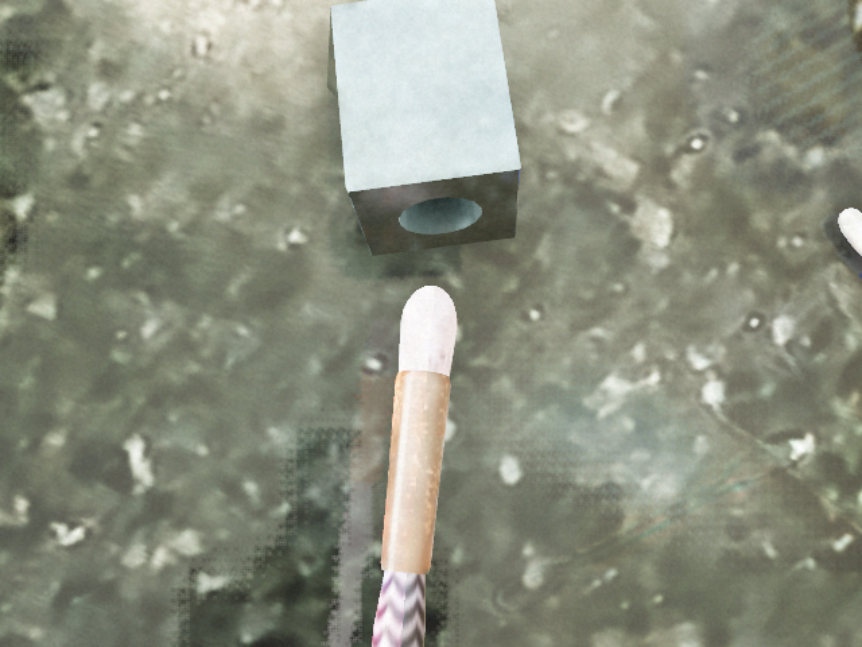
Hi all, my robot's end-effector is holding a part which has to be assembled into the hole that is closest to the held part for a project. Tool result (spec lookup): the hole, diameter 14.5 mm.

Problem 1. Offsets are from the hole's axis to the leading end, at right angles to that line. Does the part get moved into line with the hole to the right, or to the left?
right

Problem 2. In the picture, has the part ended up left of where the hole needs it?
Yes

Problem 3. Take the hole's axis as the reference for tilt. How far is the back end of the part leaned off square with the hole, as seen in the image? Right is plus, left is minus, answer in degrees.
-11.6°

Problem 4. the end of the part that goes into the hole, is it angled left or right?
right

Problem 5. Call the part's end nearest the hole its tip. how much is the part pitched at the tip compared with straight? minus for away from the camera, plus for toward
+2.2°

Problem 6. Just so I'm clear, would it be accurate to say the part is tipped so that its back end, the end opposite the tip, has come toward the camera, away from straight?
No

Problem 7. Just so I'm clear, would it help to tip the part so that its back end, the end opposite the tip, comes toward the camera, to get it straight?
Yes
